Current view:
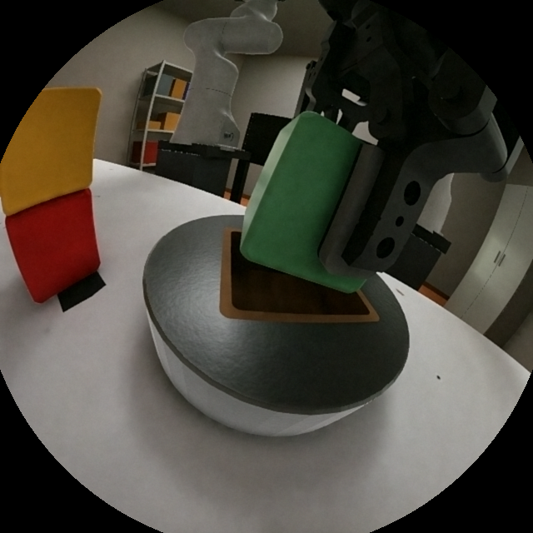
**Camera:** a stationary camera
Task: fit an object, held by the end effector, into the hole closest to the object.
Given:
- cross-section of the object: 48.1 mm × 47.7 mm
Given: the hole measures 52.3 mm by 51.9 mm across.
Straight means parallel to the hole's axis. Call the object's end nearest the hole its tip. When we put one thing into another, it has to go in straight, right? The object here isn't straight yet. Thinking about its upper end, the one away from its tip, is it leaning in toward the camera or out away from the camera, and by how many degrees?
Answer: Out away from the camera, 3.8 degrees.

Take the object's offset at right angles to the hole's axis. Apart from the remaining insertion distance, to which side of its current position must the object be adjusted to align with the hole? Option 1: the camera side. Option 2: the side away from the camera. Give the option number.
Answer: 1

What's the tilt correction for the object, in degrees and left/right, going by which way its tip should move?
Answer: 7.4° right

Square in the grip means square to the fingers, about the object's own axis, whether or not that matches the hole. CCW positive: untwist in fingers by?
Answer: +5.6°

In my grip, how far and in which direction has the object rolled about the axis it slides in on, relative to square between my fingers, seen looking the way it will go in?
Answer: 5.6° clockwise

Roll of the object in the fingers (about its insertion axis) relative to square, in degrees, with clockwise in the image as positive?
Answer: 5.6°

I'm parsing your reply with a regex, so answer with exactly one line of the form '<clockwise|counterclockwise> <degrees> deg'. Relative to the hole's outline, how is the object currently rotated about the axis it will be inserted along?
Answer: clockwise 6.0 deg

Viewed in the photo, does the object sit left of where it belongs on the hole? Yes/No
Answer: Yes

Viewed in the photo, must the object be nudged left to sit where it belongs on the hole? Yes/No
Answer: No
